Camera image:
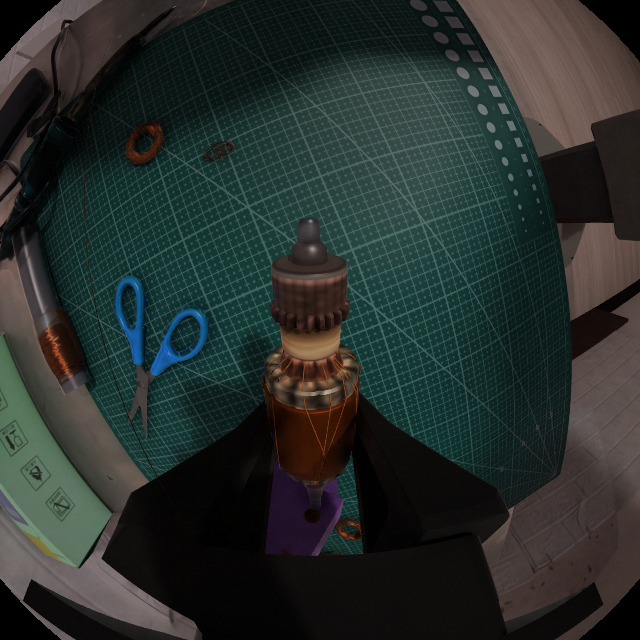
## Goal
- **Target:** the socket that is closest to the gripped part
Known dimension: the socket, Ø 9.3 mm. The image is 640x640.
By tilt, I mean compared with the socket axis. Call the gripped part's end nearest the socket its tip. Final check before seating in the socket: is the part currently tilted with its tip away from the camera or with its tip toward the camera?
It is tilted with its tip 3° toward the camera.
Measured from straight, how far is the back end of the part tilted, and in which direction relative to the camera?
3°, away from the camera
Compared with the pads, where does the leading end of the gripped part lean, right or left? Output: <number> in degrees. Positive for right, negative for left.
0
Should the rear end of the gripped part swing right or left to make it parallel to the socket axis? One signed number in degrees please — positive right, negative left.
0
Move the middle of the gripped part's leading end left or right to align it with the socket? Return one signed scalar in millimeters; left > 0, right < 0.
2.3
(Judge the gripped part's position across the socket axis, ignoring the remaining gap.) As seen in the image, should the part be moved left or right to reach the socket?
Left
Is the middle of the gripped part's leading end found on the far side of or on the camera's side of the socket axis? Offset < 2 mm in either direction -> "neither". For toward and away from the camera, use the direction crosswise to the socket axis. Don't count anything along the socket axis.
Far side
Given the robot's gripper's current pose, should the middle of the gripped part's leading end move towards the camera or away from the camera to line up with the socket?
Towards
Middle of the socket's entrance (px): (312, 515)
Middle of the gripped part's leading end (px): (315, 504)
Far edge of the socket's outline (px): (311, 508)
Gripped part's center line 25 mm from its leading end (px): (314, 486)
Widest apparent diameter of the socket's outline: 16 px
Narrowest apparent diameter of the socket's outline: 14 px
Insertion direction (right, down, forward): [0.00, 0.85, 0.52]
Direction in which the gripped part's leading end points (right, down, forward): [0.00, 0.88, 0.48]
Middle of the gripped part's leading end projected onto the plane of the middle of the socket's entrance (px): (315, 506)
